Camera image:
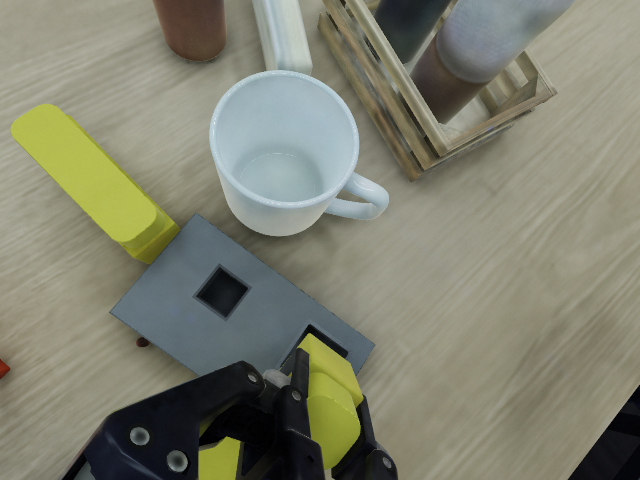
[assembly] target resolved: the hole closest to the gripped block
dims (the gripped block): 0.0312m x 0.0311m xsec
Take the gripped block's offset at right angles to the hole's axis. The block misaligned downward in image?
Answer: Yes
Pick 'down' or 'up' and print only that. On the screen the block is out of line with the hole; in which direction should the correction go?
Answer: up
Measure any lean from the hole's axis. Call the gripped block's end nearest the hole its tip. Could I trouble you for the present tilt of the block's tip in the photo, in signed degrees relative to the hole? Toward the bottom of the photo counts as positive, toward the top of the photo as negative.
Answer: -15°
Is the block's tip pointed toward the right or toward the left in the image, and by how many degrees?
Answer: Toward the right, 6°
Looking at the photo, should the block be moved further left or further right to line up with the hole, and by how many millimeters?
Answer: Further right, 4.9 mm
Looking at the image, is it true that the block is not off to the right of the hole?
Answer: Yes
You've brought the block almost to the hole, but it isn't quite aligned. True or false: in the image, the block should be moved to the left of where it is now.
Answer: False
